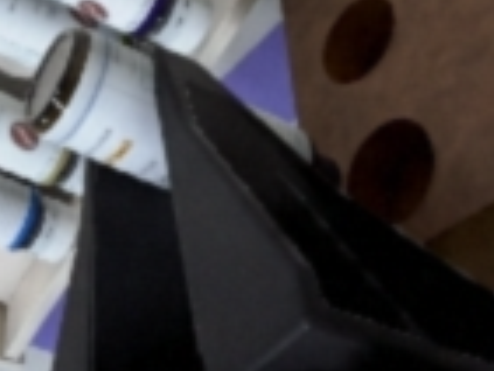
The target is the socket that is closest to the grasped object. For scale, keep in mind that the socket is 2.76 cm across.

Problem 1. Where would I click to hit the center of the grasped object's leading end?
(316, 193)

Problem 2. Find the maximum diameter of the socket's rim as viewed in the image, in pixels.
117 px

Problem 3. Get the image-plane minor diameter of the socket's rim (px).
81 px

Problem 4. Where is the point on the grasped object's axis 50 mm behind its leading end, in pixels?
(132, 111)

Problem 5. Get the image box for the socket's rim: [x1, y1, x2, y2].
[346, 118, 433, 230]

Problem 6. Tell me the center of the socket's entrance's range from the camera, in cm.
20.6 cm

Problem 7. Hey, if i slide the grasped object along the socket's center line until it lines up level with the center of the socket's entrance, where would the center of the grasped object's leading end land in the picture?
(360, 214)

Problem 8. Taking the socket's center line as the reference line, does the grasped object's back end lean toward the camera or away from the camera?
away

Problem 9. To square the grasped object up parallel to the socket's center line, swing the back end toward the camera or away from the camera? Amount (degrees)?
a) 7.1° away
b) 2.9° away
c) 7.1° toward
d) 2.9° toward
d

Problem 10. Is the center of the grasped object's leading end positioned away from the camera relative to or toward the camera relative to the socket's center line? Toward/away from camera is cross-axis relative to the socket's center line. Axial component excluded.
away

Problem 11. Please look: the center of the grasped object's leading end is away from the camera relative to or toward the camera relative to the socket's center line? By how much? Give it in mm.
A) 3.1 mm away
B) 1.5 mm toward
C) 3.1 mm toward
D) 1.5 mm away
A
